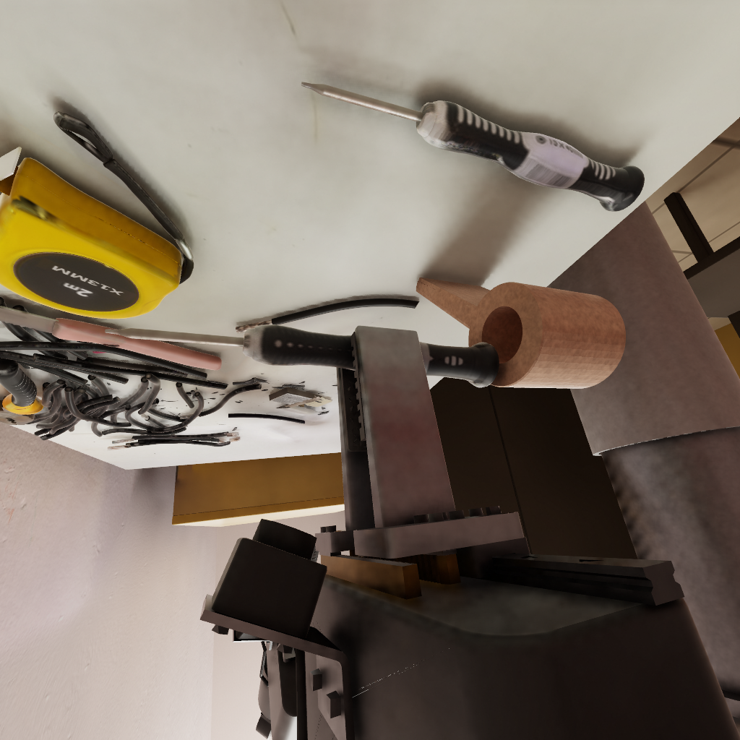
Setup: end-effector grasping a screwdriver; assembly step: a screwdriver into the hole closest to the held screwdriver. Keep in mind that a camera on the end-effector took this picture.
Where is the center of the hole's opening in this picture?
[500, 335]
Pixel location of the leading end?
[486, 365]
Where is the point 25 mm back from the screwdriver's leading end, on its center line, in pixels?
[437, 360]
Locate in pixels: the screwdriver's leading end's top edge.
[488, 343]
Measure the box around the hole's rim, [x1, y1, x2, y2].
[481, 306, 522, 363]
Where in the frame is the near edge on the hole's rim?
[522, 335]
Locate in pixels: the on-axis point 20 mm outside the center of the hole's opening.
[461, 331]
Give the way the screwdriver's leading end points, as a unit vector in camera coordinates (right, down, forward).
[0.93, 0.07, 0.37]
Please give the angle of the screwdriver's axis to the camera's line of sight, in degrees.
51°
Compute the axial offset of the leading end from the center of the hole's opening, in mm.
1 mm
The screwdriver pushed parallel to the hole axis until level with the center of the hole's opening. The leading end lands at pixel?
[487, 365]
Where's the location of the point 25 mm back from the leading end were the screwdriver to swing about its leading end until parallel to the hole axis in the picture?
[437, 363]
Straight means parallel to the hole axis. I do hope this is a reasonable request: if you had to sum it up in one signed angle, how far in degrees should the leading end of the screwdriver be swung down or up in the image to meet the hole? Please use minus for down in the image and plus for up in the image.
+2°
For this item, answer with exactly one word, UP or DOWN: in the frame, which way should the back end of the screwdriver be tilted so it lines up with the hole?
DOWN
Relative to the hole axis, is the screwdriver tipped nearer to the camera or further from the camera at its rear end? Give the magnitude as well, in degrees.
further, 1°
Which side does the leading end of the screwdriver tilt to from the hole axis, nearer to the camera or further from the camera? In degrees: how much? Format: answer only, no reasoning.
nearer, 1°
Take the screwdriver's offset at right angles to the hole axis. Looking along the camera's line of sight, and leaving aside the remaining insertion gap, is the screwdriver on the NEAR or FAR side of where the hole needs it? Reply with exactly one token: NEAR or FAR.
FAR
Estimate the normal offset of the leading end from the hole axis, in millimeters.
15 mm
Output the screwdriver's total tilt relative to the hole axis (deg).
3°
